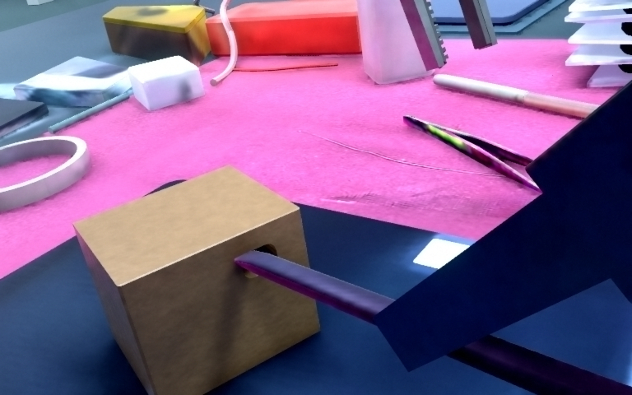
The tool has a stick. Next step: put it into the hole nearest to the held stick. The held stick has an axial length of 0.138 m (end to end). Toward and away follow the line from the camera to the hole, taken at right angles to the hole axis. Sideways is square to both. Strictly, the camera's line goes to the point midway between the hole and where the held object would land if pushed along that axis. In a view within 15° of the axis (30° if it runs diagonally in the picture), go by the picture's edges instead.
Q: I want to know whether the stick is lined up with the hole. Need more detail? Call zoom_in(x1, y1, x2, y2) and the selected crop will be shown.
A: zoom_in(170, 210, 310, 350)
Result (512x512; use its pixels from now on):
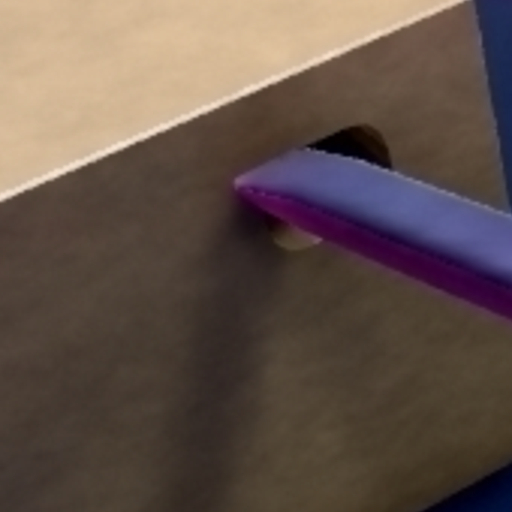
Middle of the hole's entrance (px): [328, 187]
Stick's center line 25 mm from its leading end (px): [438, 237]
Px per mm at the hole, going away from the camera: 9.4
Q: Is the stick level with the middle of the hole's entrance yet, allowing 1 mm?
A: Yes
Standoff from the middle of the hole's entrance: 0.5 mm
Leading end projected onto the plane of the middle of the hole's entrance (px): [261, 166]
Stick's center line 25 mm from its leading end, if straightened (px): [421, 299]
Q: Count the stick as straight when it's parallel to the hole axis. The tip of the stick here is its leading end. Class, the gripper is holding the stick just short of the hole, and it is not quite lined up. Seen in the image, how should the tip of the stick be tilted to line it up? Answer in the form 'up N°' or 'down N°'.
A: up 10°
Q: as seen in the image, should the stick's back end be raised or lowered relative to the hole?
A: it should be lowered.
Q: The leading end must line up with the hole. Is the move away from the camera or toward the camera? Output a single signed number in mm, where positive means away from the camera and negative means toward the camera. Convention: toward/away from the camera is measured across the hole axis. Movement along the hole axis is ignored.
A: 6.7
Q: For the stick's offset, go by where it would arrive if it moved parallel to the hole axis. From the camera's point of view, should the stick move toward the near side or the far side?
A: Toward the far side.
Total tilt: 11 degrees
